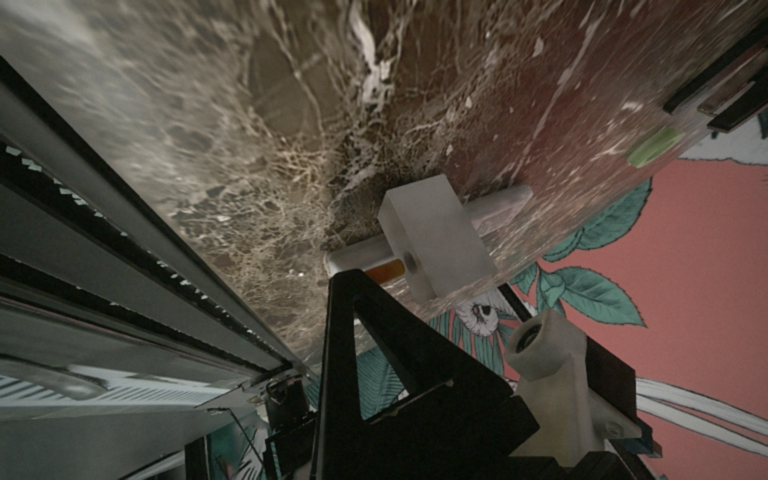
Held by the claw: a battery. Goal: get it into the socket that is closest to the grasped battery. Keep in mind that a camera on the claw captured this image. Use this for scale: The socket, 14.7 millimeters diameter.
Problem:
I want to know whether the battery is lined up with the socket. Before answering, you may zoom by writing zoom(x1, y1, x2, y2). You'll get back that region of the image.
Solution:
zoom(360, 220, 460, 320)
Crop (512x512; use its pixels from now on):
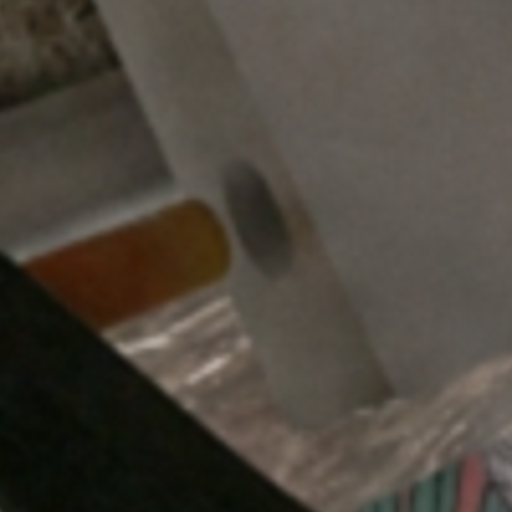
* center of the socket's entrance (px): [256, 219]
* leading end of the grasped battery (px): [212, 235]
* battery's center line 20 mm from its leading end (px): [64, 296]
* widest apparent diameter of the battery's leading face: 89 px
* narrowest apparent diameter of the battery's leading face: 48 px
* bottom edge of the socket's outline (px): [283, 285]
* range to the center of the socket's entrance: 13.3 cm
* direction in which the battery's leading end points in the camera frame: [0.81, -0.26, 0.52]
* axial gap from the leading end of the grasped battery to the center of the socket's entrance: 1.7 mm
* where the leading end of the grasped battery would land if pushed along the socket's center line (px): [225, 230]
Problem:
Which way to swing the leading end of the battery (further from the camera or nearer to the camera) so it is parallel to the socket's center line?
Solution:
nearer
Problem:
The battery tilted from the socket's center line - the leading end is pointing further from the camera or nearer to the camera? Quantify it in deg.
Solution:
further, 14°
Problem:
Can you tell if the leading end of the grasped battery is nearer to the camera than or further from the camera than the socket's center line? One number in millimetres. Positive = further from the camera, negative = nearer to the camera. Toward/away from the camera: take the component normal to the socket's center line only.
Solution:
10.3
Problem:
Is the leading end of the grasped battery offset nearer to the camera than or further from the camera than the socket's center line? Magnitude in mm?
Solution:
further, 10.3 mm
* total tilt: 14°
